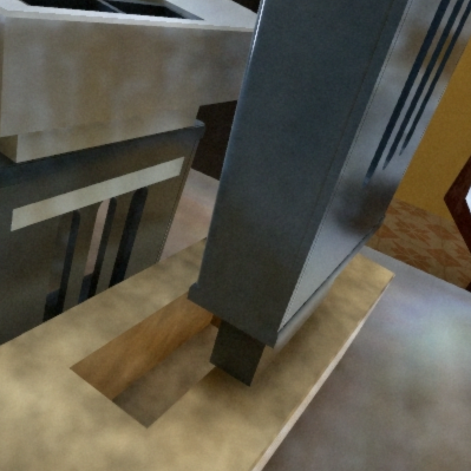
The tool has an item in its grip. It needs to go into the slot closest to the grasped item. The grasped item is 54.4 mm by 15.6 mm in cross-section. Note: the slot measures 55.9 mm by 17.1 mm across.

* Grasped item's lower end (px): (274, 325)
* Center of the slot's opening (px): (200, 325)
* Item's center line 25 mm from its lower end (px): (314, 223)
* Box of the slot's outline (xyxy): [68, 261, 291, 428]
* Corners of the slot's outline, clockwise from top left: (68, 368), (234, 261), (291, 296), (147, 428)
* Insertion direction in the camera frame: [-0.29, 0.73, 0.62]
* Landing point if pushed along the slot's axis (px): (271, 332)
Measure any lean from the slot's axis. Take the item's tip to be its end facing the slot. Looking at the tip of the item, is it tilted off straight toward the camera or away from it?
Away
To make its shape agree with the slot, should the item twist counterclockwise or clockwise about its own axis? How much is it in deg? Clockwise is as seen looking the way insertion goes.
1 degree clockwise
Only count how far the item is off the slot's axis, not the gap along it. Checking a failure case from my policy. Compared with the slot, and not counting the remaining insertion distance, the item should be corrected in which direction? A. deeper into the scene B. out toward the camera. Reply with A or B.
B
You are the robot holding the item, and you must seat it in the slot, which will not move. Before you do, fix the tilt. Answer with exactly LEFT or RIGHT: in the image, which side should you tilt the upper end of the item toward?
RIGHT
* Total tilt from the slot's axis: 5 degrees
